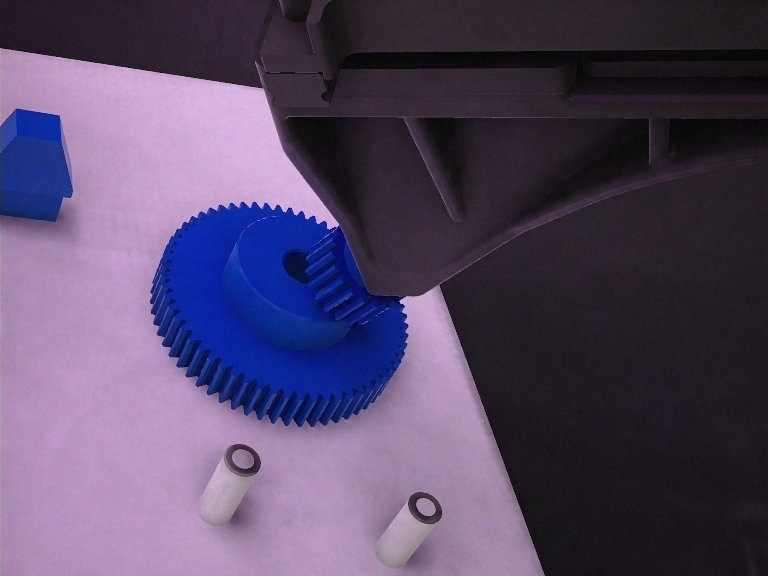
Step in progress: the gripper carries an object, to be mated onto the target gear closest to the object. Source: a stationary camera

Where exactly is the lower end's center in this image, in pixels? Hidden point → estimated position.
(345, 280)
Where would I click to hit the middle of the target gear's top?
(304, 266)
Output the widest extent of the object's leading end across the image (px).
95 px
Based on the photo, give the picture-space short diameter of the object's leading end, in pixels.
69 px
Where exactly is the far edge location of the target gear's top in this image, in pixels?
(326, 226)
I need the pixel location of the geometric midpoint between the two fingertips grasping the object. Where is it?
(405, 259)
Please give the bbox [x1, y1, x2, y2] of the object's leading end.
[305, 236, 383, 325]
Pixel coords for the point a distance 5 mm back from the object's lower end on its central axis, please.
(358, 271)
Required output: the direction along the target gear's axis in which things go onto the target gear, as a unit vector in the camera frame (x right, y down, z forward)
[-0.38, 0.65, 0.65]
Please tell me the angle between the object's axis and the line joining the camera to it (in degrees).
44°
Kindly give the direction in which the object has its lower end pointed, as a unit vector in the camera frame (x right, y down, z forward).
[-0.60, 0.38, 0.71]
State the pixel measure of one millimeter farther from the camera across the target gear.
2.9
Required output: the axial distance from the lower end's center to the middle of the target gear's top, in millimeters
5.2 mm
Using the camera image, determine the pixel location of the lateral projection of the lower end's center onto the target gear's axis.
(312, 251)
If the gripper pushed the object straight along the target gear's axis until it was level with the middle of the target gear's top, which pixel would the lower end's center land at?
(337, 295)
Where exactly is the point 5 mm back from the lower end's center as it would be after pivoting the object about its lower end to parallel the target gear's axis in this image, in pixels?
(353, 265)
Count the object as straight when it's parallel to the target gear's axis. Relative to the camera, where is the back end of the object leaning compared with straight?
Toward the camera
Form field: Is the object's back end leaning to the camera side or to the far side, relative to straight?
The back end leans 8° to the camera side.
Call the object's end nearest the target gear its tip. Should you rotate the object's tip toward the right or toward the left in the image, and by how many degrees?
Toward the right, 18°
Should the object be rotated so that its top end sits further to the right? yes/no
no
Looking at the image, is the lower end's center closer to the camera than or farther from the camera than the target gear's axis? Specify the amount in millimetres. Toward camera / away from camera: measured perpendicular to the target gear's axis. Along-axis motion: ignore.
closer, 3.4 mm
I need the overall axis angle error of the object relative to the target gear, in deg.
20°
